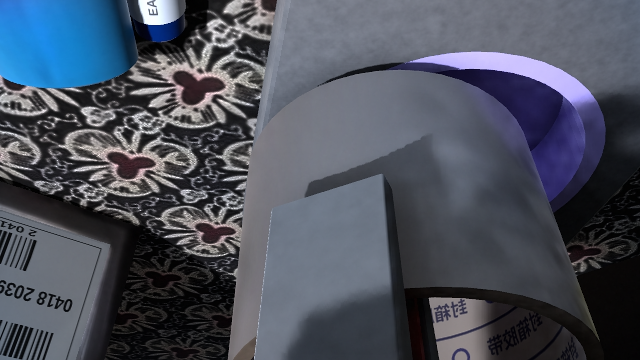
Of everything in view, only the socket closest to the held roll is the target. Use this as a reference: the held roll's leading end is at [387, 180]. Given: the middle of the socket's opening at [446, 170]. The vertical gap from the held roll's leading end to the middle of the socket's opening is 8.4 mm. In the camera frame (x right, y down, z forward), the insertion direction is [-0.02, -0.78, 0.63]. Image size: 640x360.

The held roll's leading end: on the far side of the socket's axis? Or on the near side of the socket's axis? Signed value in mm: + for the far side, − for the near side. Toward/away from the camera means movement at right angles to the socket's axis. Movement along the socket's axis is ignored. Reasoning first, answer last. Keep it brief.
Leading end at [387, 180], socket at [446, 170]
Gap along the axis ≈ 8.4 mm
Pushed straight in, it lands at [384, 158]
Its miss has a component of 21.2 px to the near side
Scale that way ≈ 2.13 px/mm
Offset = 21.2 / 2.13 = 10.0 mm
So: -10.0
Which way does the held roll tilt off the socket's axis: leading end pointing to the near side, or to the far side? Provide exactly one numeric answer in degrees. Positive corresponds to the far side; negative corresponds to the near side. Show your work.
If it were straight, the held roll would be seen about 52° from end-on
It's seen about 48° from end-on
Its tail end leans 52 - 48 = 4° to the near side, so its leading end points to the far side
So: 4
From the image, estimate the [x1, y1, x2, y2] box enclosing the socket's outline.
[314, 69, 585, 242]
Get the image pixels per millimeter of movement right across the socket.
3.4
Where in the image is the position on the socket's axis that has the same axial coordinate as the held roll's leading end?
[450, 192]
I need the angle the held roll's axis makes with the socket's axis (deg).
4
